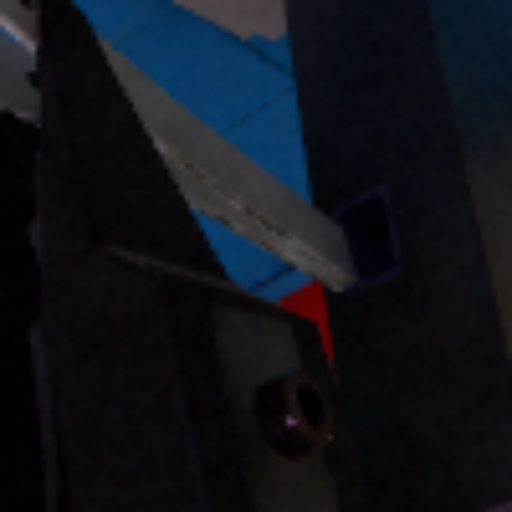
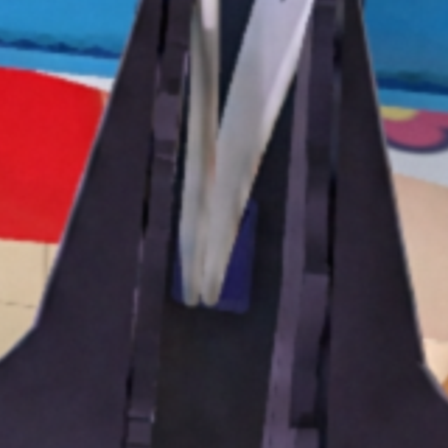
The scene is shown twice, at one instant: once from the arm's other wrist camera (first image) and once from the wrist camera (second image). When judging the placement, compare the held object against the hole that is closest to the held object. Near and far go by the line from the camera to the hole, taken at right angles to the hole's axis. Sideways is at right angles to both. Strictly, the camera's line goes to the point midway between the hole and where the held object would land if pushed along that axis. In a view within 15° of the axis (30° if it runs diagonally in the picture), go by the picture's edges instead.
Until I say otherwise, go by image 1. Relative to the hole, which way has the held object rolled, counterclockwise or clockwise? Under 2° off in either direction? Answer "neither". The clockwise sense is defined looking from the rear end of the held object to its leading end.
Counterclockwise
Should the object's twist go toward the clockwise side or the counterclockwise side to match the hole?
clockwise
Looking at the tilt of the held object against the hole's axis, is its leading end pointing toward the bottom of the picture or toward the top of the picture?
Up
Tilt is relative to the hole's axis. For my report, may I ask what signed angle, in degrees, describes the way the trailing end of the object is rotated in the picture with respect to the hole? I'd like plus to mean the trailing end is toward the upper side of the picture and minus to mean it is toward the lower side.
-4°
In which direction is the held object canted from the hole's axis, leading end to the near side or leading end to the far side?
Near side
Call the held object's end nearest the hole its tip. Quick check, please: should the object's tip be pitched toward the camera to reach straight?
No
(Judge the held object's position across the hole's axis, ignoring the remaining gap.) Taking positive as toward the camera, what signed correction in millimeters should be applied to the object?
-2 mm
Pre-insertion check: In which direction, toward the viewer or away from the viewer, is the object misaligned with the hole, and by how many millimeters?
Toward the viewer, 2 mm
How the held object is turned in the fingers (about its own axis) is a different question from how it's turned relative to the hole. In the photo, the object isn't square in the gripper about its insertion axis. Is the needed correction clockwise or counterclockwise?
Clockwise
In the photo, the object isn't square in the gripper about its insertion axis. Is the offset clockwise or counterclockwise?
Counterclockwise
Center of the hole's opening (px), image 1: [366, 239]
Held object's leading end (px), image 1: [339, 259]
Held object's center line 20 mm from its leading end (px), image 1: [212, 173]
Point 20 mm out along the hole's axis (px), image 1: [263, 149]
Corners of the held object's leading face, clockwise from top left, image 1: [320, 240], [341, 225], [358, 280], [336, 295]
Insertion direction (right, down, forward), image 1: [0.59, 0.58, 0.56]
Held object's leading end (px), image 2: [198, 266]
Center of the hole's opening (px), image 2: [215, 249]
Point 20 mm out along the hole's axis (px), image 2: [264, 147]
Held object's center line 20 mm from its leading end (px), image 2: [219, 152]
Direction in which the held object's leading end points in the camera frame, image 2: [-0.04, 0.49, 0.87]
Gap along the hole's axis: 3 mm
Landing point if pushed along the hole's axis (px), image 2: [191, 281]
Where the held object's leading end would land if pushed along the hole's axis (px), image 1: [356, 274]
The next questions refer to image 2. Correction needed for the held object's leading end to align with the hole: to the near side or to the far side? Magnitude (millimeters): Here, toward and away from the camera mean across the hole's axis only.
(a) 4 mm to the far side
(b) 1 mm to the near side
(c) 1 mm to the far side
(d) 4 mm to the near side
a
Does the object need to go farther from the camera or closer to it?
Farther from the camera, by 4 mm.
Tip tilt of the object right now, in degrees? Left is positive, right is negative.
-6°
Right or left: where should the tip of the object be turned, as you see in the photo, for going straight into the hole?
left
